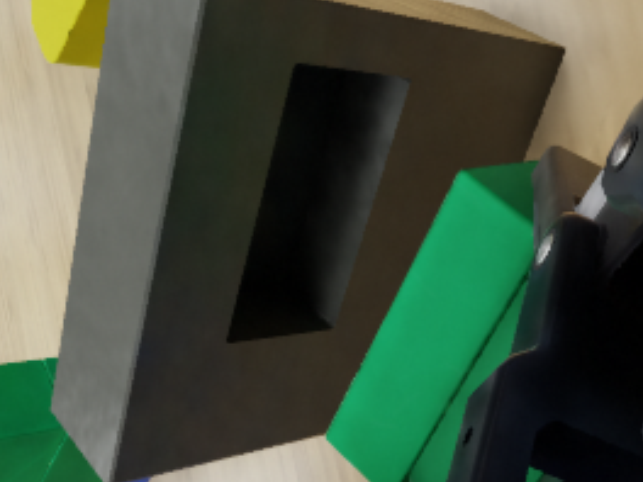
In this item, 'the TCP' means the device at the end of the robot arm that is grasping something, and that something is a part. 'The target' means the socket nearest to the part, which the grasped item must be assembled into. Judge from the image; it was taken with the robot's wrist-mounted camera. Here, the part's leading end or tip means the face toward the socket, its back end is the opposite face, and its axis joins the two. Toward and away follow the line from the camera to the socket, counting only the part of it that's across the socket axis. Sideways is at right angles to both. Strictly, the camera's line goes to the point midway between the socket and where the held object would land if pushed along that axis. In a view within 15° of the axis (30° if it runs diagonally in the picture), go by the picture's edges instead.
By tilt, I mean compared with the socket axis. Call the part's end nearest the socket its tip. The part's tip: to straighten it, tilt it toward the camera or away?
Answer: Away, by 12.9°.
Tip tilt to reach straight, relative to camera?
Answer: 12.9° away from the camera.
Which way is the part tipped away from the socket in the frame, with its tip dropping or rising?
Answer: rising
